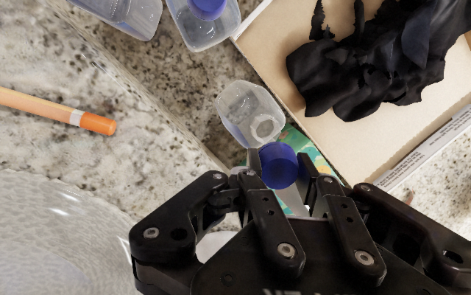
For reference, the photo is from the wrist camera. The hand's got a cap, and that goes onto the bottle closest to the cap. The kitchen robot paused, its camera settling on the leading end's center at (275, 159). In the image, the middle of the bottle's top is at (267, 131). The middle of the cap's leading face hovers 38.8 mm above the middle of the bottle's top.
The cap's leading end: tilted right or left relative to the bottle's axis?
Right
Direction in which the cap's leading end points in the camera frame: [0.02, -0.41, 0.91]
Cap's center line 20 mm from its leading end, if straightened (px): (284, 170)
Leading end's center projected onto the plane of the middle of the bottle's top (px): (261, 144)
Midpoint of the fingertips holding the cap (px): (275, 162)
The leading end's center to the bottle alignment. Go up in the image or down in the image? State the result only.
Up
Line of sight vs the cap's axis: 28.5 deg
